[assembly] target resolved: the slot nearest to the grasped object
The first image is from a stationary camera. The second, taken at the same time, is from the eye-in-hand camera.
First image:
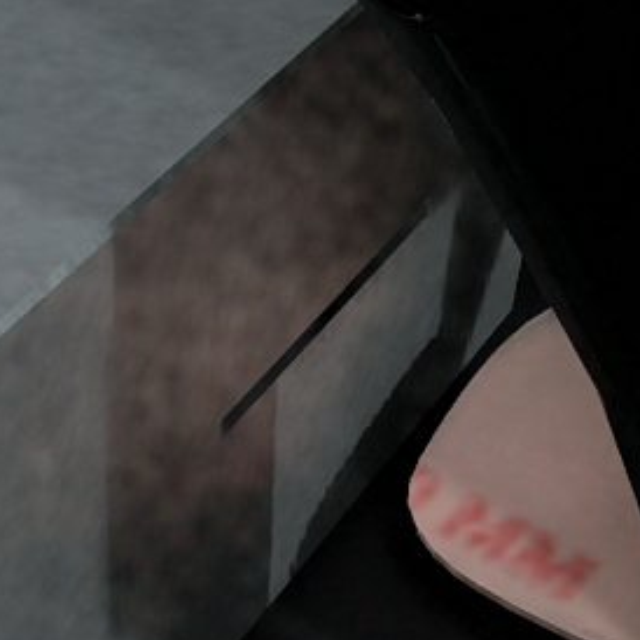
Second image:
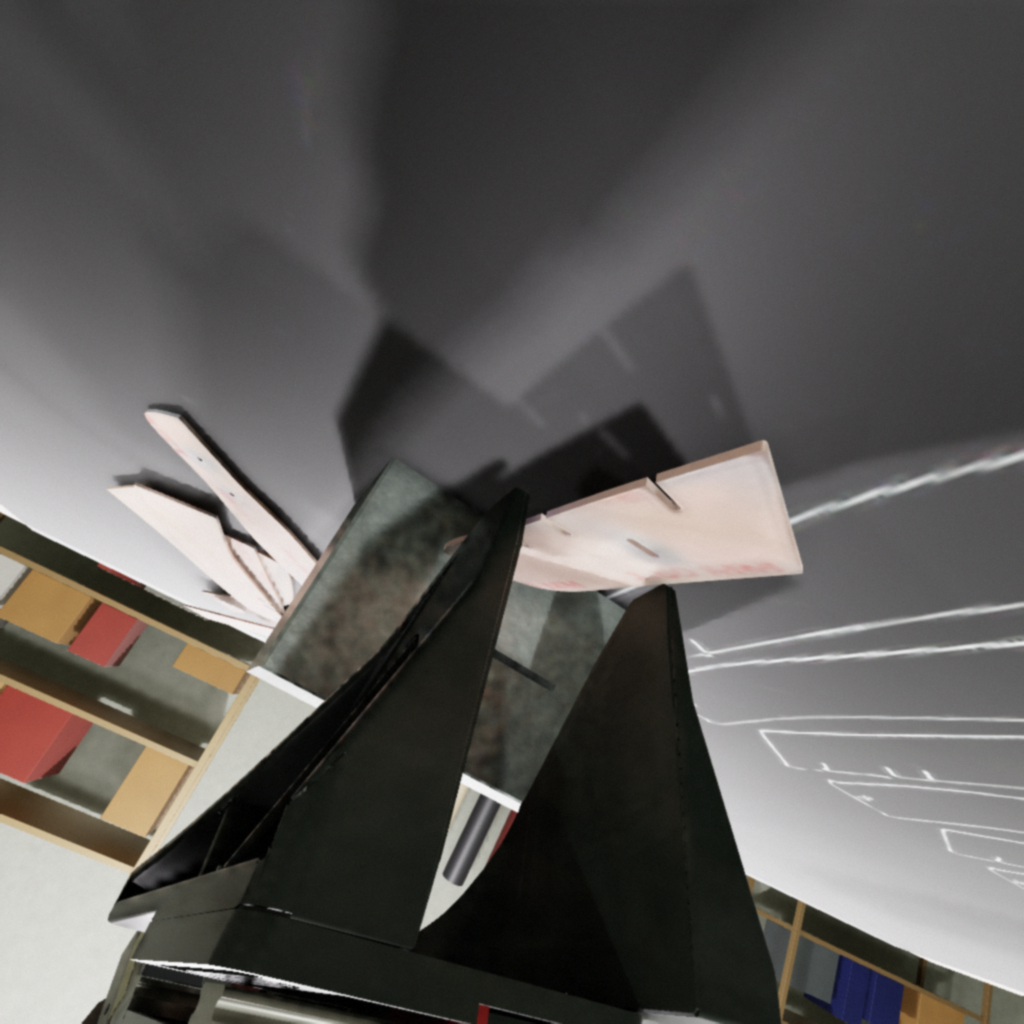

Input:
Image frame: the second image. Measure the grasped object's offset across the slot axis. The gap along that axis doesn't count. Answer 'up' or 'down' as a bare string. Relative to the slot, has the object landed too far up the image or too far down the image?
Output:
up

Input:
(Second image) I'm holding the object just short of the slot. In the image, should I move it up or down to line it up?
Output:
down

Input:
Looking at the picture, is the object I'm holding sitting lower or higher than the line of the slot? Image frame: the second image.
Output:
higher

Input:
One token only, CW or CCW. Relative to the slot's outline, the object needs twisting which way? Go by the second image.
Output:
CW

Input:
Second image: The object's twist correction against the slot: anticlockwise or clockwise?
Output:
The twist correction is clockwise.

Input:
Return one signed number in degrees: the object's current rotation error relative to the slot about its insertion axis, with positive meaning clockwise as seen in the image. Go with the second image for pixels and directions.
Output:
-13.7

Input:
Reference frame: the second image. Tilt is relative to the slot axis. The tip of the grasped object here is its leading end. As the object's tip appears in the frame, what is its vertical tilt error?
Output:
Tip tilted up
